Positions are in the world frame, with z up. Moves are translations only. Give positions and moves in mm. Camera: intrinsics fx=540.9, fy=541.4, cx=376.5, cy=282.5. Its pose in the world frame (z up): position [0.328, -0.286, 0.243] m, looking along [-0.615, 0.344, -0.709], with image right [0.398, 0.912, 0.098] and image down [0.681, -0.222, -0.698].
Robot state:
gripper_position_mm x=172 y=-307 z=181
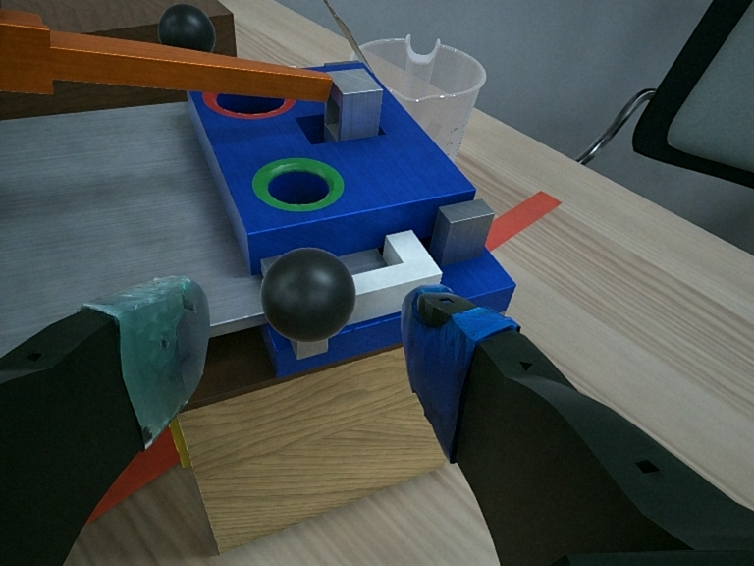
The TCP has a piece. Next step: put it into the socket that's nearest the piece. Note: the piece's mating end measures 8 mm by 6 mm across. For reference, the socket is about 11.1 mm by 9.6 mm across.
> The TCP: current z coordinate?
181
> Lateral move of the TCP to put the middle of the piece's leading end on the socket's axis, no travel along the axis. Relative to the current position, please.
x=1 y=0 z=-10
